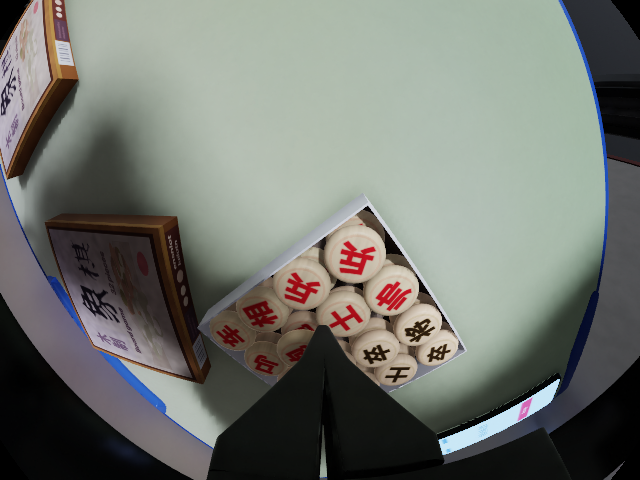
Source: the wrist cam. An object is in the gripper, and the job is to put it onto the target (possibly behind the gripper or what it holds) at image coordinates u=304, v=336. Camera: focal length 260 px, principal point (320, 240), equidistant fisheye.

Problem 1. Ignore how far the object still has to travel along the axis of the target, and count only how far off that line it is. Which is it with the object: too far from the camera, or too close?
Too close to the camera, 3.9 mm.
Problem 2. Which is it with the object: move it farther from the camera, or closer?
Move it farther from the camera, 3.9 mm.
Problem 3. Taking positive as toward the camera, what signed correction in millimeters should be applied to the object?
-3.9 mm
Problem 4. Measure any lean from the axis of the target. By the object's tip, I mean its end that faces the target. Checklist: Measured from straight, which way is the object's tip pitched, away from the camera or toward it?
The tip is pitched 4° toward the camera.
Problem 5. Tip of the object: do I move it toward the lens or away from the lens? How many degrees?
Away from the lens, 4°
